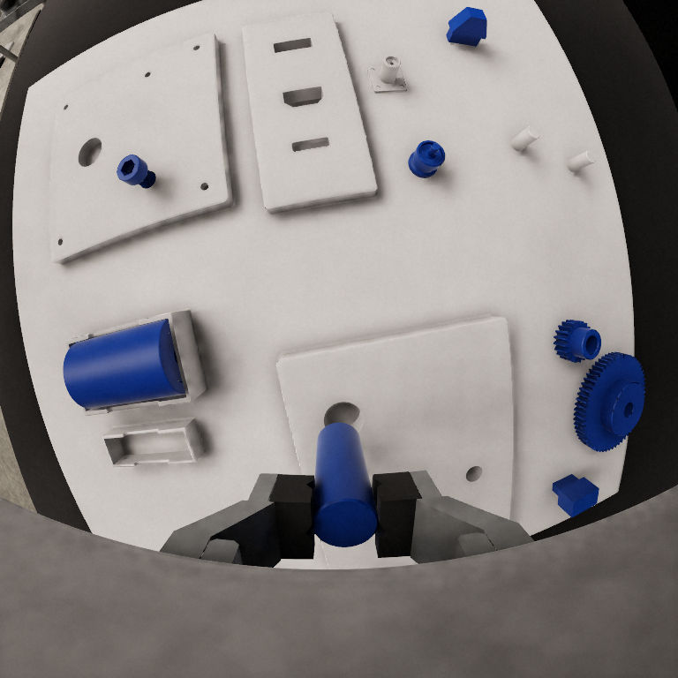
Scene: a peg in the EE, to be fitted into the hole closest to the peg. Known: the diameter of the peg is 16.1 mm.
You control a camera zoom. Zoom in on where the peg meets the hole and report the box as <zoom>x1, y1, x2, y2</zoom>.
<zoom>230, 360, 410, 540</zoom>
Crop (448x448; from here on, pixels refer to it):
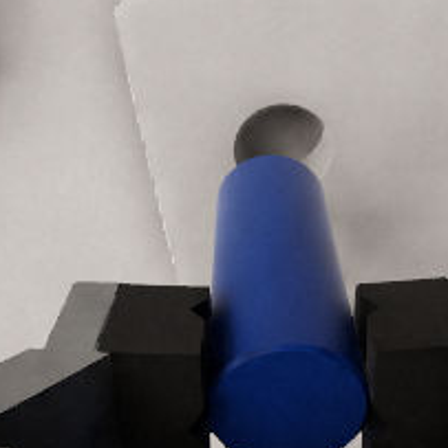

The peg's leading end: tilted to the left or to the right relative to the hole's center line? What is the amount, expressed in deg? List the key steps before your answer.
Leading end at (270, 202)
30 mm back along its center line: (279, 310)
If it were straight, that would be at (280, 307)
The difference has a component of 0.6 px to the left
At about 8.63 px/mm, that's 0.6 / 8.63 = 0.1 mm
Its back end leans asin(0.1 / 30) = 0° that way
Final answer: 0°

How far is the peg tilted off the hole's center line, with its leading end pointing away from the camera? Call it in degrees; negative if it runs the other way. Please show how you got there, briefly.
If it were straight, the peg would be seen about 25° from end-on
It's seen about 25° from end-on
Its back end leans 25 - 25 = 0°
Final answer: 0
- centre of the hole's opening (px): (283, 150)
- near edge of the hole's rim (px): (278, 104)
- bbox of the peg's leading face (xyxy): [216, 153, 324, 249]
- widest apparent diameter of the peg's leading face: 108 px
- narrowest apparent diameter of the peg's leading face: 95 px
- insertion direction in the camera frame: [-0.04, -0.13, 0.99]
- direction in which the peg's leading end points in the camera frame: [-0.04, -0.13, 0.99]
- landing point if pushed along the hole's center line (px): (266, 152)
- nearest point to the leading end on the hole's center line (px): (290, 200)
